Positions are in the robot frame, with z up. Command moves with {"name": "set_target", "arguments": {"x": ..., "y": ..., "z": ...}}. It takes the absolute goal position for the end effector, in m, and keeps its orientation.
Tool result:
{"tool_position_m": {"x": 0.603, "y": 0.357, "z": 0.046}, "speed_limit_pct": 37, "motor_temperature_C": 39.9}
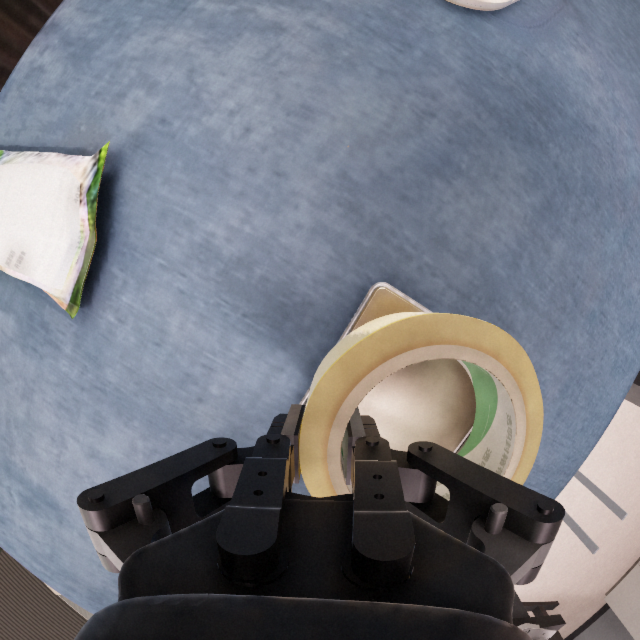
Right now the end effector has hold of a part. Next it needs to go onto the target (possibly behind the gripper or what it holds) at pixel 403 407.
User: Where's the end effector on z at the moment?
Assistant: 0.046 m

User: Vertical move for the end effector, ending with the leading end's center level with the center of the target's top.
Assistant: {"name": "set_target", "arguments": {"x": 0.603, "y": 0.357, "z": 0.037}}

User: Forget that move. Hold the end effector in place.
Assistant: {"name": "set_target", "arguments": {"x": 0.603, "y": 0.357, "z": 0.046}}
